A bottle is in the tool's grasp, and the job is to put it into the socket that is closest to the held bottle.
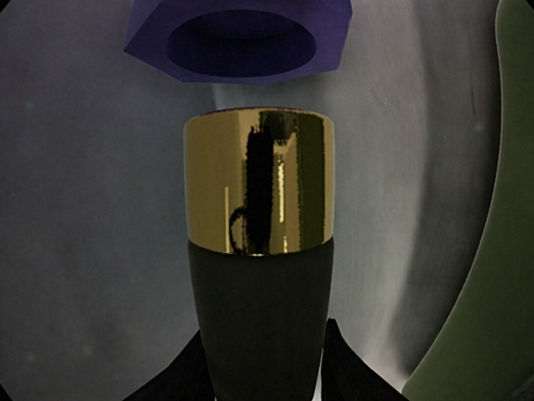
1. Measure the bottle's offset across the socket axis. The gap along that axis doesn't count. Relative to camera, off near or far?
Near
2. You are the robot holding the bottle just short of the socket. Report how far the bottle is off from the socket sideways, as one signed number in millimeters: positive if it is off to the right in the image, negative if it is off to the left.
+5.9 mm
